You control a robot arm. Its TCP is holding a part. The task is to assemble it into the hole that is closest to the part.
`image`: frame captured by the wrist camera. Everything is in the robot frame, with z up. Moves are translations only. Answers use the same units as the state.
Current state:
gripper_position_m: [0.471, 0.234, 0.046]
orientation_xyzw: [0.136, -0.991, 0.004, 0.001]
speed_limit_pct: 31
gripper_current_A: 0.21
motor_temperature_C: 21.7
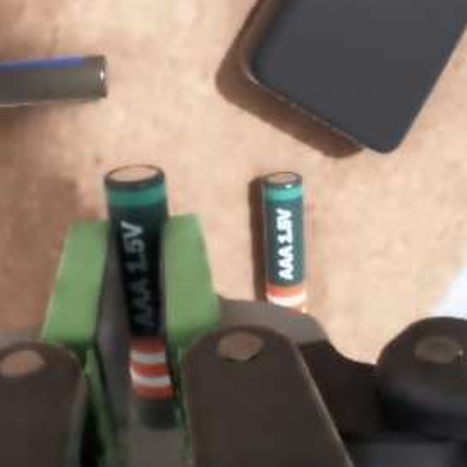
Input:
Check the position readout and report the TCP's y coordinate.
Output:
0.234
